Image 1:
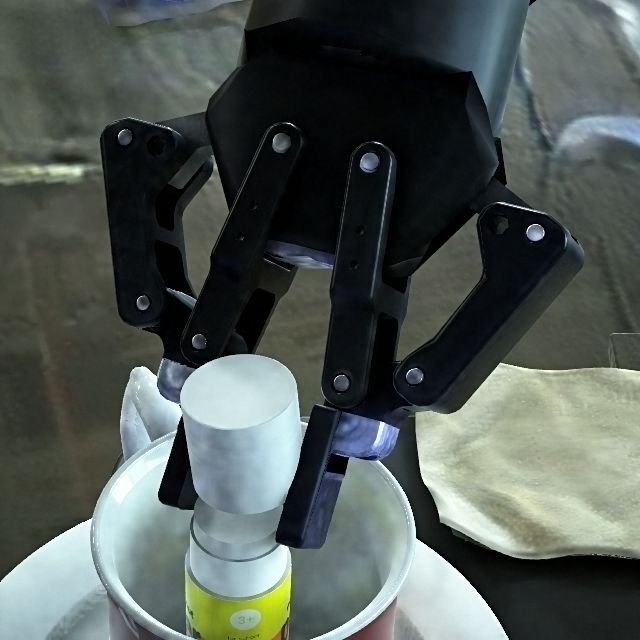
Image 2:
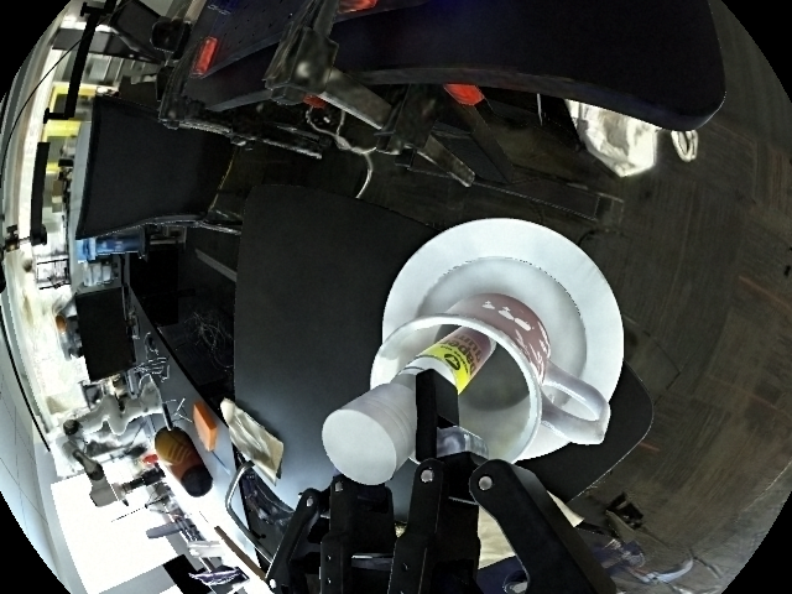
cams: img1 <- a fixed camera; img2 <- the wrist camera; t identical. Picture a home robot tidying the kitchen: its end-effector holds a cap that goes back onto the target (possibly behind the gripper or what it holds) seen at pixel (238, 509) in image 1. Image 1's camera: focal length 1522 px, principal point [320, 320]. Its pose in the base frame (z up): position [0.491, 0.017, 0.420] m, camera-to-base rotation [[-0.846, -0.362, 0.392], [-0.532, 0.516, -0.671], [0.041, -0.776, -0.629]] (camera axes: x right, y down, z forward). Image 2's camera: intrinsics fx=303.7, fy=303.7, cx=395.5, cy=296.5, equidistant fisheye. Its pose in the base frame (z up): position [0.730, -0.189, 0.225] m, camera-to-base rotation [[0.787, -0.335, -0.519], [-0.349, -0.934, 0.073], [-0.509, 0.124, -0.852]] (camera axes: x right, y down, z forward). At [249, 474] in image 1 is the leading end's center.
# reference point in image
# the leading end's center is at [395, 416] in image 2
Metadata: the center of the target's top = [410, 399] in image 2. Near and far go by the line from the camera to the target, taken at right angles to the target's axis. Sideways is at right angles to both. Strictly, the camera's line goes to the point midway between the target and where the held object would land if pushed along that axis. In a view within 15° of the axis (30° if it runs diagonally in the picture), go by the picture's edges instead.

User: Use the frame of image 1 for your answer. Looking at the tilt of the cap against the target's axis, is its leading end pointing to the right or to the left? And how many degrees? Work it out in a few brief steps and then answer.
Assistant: Leading end at [249, 474]
20 mm back along its center line: [242, 418]
If it were straight, that would be at [250, 419]
The difference has a component of 8.2 px to the left
At about 3.84 px/mm, that's 8.2 / 3.84 = 2.1 mm
Its rear end leans asin(2.1 / 20) = 6° that way, so its leading end points to the right
=> 6° right
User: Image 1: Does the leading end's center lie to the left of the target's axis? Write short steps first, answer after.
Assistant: Leading end at [249, 474], target at [238, 509]
Gap along the axis ≈ 12.0 mm
Pushed straight on, it lands at [248, 505]
Its miss has a component of 10.0 px to the right
Scale that way ≈ 3.67 px/mm
Offset = 10.0 / 3.67 = 2.7 mm
=> No
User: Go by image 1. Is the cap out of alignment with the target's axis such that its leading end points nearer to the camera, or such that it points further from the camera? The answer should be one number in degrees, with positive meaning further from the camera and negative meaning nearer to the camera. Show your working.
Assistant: Leading end at [249, 474]
20 mm back along its center line: [242, 418]
If it were straight, that would be at [250, 419]
The difference has a component of 1.1 px further from the camera
At about 2.62 px/mm, that's 1.1 / 2.62 = 0.4 mm
Its rear end leans asin(0.4 / 20) = 1° that way, so its leading end points nearer to the camera
=> -1
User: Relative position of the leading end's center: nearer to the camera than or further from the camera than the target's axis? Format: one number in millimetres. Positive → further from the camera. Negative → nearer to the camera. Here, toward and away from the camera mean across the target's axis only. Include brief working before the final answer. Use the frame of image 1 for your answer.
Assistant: Image 1: leading end at [249, 474], target at [238, 509]
Image 2: leading end at [395, 416], target at [410, 399]
Let g be the gap along the axis, d the offset away from image 1's camera, and s the offset to the right in image 1
s ≈ 2.7 mm
In image 1 it looks 9.3 mm out along the axis: 0.69 g + 0.72 d = 9.3
In image 2 it looks 1.8 mm across the axis (down is positive): 0.99 d + 0.16 s = 1.8
Solving: g = 12.0 mm, d = 1.4 mm
=> 1.4
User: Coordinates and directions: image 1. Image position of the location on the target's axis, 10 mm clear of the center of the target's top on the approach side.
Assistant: [239, 483]
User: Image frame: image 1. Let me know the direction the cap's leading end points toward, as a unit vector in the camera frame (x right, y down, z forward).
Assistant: [0.07, 0.79, 0.61]
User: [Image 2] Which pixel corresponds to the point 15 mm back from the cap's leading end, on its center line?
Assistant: [378, 431]
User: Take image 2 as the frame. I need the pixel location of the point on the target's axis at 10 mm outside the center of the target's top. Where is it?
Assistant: [398, 408]
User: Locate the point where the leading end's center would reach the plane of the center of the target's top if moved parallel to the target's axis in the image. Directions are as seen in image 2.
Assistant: [409, 405]
